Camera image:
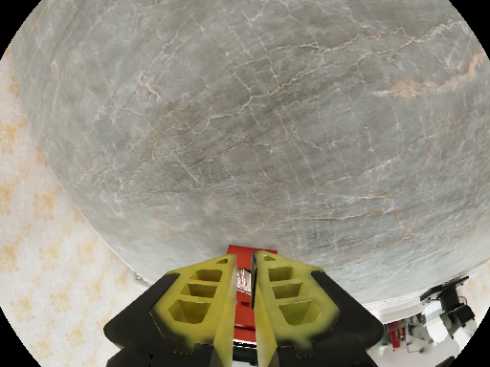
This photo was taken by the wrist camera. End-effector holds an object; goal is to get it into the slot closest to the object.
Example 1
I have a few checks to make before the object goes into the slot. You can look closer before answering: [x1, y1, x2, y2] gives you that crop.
[180, 240, 280, 340]
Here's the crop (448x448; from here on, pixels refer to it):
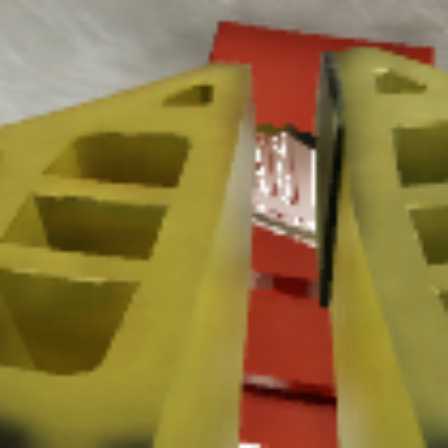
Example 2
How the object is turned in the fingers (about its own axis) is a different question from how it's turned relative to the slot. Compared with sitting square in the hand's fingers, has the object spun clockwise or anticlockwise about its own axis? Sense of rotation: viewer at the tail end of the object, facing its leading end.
clockwise
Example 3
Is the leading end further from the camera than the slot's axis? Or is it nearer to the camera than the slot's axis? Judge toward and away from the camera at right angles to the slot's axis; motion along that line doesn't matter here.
further
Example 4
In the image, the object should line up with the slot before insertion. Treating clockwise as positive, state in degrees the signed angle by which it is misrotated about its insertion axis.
+12°
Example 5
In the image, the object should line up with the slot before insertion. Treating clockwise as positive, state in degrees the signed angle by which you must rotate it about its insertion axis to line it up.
-12°
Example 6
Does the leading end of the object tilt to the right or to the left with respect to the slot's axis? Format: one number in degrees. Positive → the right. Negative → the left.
0
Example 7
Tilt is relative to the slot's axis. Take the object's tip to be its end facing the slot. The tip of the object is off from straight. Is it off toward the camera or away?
away
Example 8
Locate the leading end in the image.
[292, 232]
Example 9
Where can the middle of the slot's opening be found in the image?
[295, 287]
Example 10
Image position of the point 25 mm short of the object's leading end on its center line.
[290, 192]
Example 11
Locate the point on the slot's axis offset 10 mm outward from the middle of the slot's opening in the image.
[294, 274]
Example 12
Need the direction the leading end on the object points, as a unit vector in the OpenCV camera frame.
[0.02, 0.73, 0.69]
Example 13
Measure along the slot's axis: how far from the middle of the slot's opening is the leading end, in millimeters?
Unclear from nearly end-on: roughly 13 to 31 mm. A look from the side would settle it.
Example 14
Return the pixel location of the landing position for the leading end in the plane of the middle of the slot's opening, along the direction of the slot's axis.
[295, 271]
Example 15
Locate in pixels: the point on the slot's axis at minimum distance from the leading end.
[292, 250]
